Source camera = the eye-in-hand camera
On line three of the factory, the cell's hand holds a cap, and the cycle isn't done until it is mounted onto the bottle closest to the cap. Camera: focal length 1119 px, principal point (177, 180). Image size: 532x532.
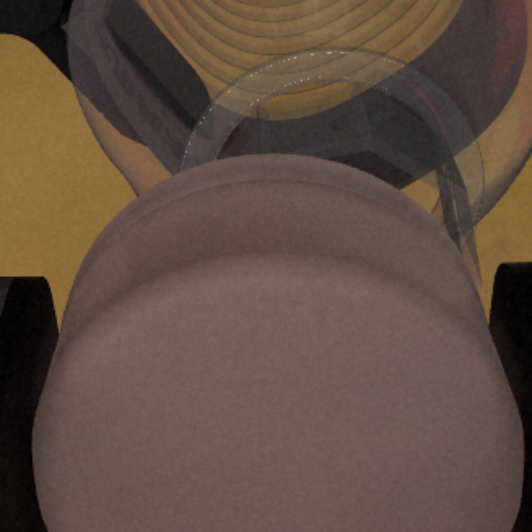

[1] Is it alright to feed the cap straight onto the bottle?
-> Not yet. Shift the cap 6.4 mm right and 4.0 mm farther from the camera. Then guide it straight on.
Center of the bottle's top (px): (341, 265)
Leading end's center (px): (271, 345)
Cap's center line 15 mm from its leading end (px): (274, 467)
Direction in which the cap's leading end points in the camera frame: [0.06, -0.39, 0.92]
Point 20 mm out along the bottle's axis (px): (360, 393)
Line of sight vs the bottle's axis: 29 degrees
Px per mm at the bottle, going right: 10.9
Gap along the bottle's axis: 18.5 mm
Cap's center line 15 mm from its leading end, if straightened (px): (274, 472)
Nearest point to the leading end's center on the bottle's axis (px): (358, 381)
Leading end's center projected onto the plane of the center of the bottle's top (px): (268, 233)
